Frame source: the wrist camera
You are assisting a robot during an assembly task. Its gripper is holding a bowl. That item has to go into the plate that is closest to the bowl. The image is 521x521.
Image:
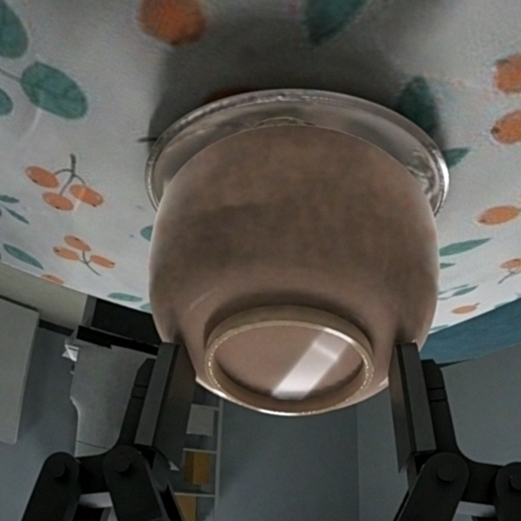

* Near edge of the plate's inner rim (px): x=299, y=101

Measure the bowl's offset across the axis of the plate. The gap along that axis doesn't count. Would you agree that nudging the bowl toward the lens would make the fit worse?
Yes
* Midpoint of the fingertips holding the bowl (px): x=288, y=362

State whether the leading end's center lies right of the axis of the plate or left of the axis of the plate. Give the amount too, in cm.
0.0 cm

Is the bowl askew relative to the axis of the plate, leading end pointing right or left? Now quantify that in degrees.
1° right
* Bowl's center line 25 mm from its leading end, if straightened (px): x=293, y=315
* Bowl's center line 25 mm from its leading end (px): x=292, y=300
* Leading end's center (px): x=294, y=258
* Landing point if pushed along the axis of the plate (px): x=296, y=200
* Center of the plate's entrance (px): x=296, y=208

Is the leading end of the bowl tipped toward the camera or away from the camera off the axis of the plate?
Away
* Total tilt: 25°
